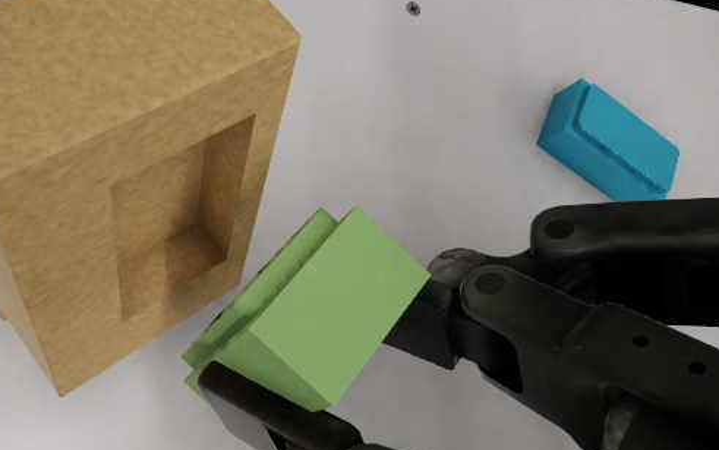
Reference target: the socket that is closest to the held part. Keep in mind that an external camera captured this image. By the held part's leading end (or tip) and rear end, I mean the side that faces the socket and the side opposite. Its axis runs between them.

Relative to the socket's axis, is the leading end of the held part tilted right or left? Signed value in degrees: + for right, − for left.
-9
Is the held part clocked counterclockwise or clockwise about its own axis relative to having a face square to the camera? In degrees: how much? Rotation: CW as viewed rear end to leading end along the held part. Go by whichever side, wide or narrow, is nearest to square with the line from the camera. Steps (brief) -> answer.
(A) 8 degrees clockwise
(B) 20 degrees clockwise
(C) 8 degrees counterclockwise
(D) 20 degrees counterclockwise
Across its leading end, its midline runs from (200, 335) to (280, 248)
Square to the camera, that would run from (199, 337) to (284, 245)
So it's rolled about 20° clockwise
Answer: B
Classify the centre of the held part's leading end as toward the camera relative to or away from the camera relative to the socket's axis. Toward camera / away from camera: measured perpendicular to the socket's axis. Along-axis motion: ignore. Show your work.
Leading end at (242, 290), socket at (180, 231)
Gap along the axis ≈ 21.4 mm
Pushed straight in, it lands at (184, 218)
Its miss has a component of 7.9 px toward the camera
Scale that way ≈ 1.75 px/mm
Offset = 7.9 / 1.75 = 4.5 mm
Answer: Toward
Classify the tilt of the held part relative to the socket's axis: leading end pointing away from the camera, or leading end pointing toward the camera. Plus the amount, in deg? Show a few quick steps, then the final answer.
If it were straight, the held part would be seen about 74° from end-on
It's seen about 90° from end-on
Its rear end leans 90 - 74 = 16° away from the camera, so its leading end points toward the camera
Answer: Toward, 16 degrees
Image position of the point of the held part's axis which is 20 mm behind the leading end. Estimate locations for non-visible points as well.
(310, 352)
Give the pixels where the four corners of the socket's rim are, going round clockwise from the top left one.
(109, 186), (255, 113), (226, 259), (122, 322)
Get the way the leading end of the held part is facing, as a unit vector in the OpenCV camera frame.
[-0.73, -0.68, -0.06]
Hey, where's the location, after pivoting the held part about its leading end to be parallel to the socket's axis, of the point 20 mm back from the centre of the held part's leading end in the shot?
(299, 362)
